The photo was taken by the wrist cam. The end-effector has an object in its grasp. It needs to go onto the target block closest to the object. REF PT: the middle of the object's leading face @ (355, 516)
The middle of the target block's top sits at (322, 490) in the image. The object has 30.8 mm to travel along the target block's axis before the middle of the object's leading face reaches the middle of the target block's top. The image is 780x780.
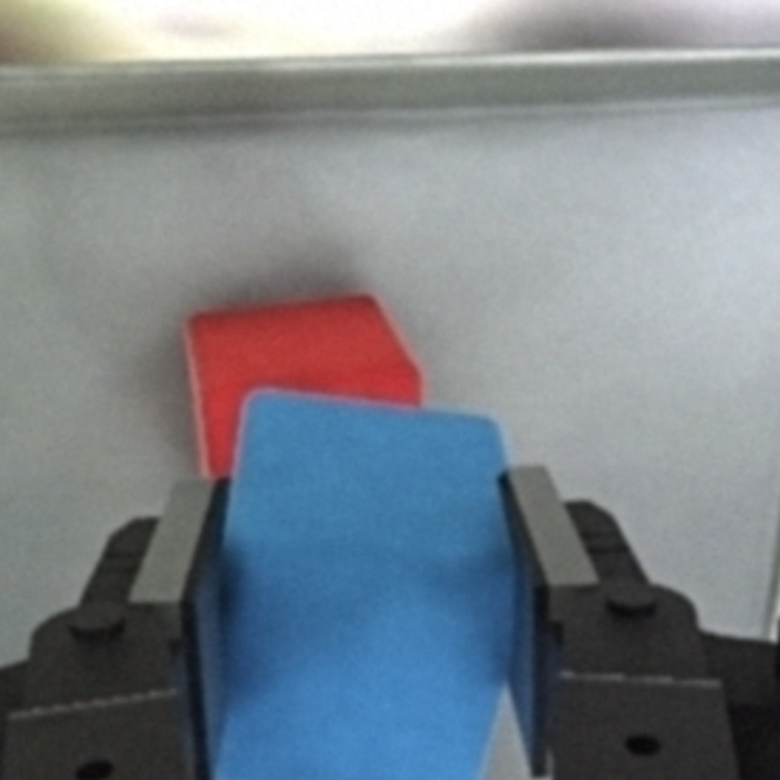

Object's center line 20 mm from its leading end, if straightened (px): (387, 597)
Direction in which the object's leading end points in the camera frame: [-0.05, -0.47, 0.88]
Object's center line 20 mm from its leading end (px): (358, 603)
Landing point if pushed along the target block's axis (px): (318, 418)
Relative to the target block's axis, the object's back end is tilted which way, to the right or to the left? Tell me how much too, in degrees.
11° left
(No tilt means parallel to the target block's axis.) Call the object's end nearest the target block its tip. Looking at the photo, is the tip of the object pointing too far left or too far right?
It's pointing too far right.
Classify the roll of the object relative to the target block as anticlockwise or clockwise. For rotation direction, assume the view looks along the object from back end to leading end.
Clockwise
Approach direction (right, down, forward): [-0.24, -0.43, 0.87]
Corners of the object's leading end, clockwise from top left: (248, 381), (501, 412), (450, 634), (221, 611)
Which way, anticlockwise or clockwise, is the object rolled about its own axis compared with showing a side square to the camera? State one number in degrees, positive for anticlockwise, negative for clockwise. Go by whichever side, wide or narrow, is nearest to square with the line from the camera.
-10
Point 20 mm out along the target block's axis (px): (345, 555)
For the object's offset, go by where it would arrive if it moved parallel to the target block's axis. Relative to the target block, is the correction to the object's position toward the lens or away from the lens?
Away from the lens
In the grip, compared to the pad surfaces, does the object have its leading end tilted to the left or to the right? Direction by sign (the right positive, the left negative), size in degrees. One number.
0
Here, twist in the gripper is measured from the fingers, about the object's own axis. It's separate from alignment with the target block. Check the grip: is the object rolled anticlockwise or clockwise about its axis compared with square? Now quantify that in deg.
10° clockwise
